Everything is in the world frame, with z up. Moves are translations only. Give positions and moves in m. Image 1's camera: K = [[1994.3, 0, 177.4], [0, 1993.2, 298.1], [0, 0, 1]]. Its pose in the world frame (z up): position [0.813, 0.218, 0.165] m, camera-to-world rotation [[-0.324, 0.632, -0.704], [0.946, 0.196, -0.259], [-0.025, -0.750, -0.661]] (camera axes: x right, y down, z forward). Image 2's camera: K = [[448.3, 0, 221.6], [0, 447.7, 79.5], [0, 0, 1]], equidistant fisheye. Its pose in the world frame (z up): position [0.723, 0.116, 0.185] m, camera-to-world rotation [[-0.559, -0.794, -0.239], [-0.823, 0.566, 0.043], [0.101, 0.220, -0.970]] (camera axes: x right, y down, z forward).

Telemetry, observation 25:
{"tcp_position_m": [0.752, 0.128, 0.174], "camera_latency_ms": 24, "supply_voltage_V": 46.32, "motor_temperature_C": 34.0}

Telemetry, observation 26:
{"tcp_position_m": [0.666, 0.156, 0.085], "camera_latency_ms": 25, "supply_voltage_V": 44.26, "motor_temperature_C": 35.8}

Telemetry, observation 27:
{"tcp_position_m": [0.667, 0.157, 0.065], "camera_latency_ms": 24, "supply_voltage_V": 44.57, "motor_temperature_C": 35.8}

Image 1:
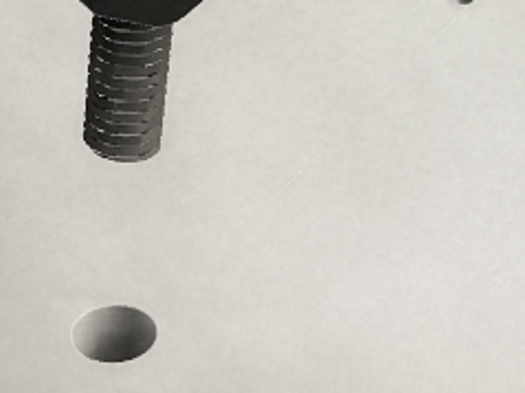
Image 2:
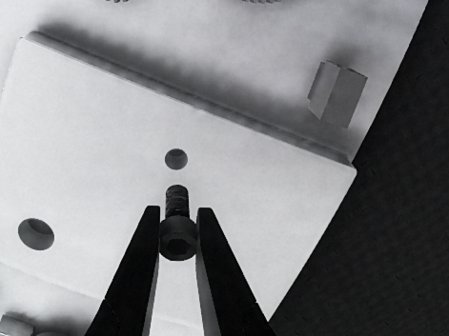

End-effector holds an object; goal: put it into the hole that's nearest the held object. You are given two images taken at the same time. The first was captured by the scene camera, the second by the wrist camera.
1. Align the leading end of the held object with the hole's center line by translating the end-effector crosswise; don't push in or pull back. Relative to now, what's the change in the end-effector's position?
[0.002, -0.001, 0.000]
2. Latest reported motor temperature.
35.8 C
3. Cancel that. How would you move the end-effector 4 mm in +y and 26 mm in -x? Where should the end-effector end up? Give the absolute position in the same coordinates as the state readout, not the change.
[0.641, 0.161, 0.065]
